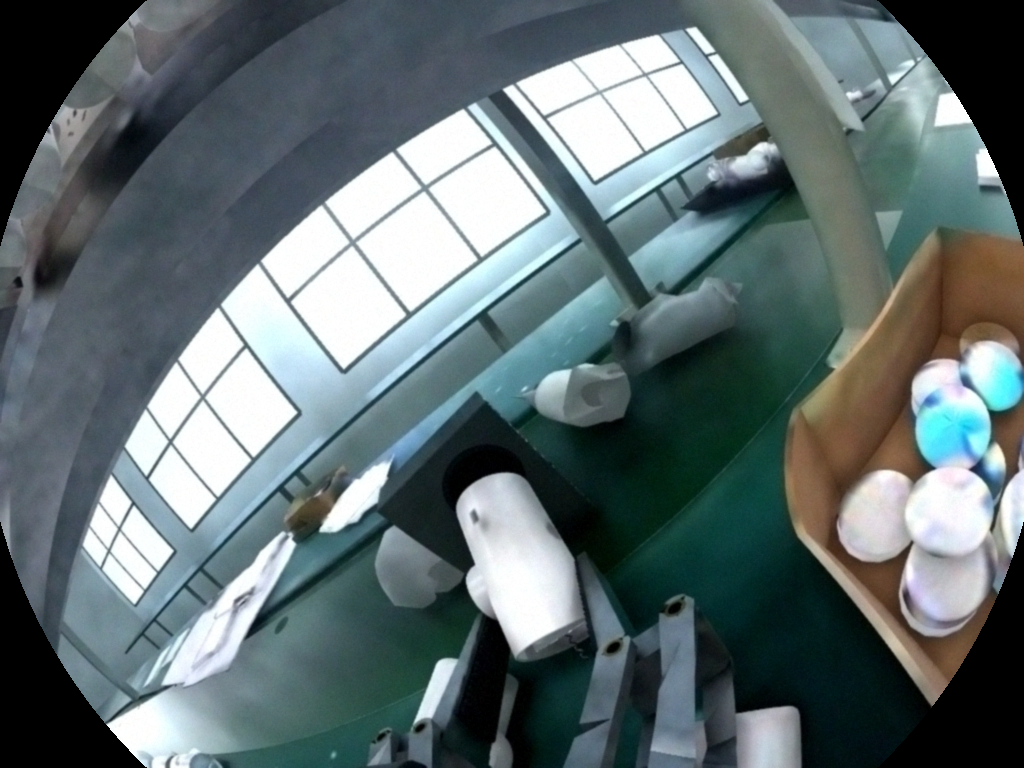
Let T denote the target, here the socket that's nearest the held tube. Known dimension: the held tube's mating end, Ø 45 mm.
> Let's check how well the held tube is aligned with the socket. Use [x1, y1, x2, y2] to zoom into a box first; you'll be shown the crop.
[320, 368, 720, 768]
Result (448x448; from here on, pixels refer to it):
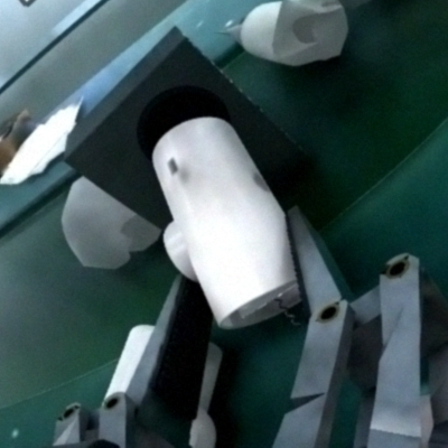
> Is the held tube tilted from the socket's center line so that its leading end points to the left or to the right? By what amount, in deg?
1° left
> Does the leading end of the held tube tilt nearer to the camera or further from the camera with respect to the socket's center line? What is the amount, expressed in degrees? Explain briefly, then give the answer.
If it were straight, the held tube would be seen about 30° from end-on
It's seen about 52° from end-on
Its tail end leans 52 - 30 = 22° further from the camera, so its leading end points nearer to the camera
Answer: 22° nearer
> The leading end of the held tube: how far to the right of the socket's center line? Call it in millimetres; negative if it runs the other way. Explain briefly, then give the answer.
Leading end at x=193, y=146, socket at x=184, y=130
Gap along the axis ≈ 18.6 mm
Pushed straight in, it lands at x=186, y=130
Its miss has a component of 1.3 px to the right
Scale that way ≈ 1.8 px/mm
Offset = 1.3 / 1.8 = 0.7 mm
Answer: 0.7
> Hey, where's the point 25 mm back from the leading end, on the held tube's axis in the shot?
x=210, y=182
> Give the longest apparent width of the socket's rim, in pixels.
82
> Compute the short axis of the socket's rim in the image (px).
72
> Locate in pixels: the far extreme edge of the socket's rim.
x=199, y=162
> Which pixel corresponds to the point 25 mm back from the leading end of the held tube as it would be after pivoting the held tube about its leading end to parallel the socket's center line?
x=204, y=170
